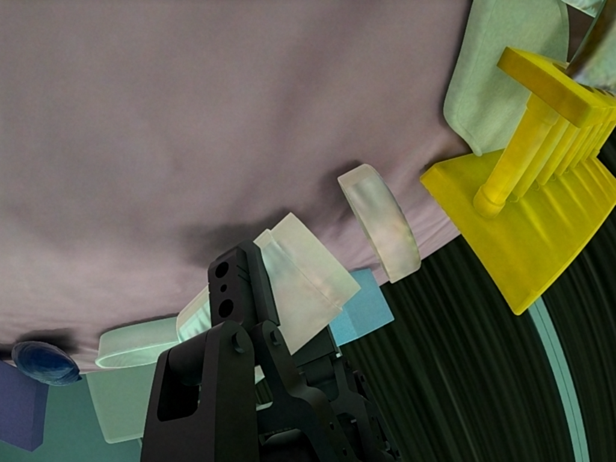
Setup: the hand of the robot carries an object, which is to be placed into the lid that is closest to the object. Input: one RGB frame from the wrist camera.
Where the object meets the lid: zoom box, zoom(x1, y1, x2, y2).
zoom(240, 130, 440, 330)
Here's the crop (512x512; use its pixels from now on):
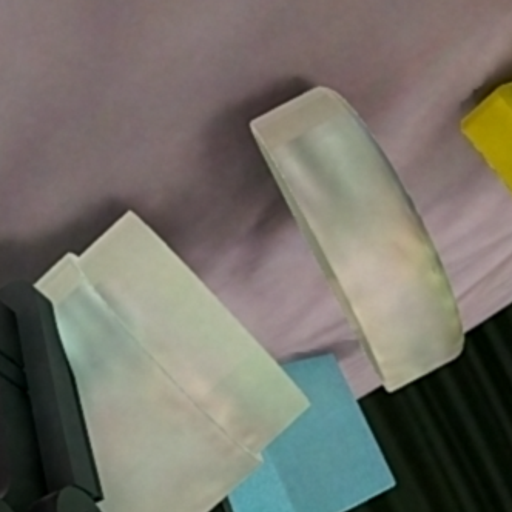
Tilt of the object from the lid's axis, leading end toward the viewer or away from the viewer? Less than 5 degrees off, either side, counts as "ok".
away
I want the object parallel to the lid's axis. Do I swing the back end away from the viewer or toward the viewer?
away
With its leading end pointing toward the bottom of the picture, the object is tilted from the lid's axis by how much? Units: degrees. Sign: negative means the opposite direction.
-16
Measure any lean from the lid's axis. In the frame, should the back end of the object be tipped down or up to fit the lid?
up
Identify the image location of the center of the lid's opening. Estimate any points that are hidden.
(319, 257)
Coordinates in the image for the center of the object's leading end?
(219, 307)
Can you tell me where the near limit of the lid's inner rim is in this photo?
(324, 254)
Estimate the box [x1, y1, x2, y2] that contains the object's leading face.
[130, 210, 311, 404]
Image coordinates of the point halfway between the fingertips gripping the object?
(83, 402)
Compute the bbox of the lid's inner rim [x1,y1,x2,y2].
[253, 131, 384, 383]
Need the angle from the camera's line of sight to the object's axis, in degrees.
88 degrees
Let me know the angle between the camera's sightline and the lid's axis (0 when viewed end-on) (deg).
88 degrees
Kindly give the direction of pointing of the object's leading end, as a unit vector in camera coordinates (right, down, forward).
[0.73, -0.68, 0.03]
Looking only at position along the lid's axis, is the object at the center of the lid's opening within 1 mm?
no
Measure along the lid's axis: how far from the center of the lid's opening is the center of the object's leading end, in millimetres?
19.4 mm
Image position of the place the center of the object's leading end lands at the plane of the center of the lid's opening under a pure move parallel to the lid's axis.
(318, 257)
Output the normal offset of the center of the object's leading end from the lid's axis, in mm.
5.8 mm
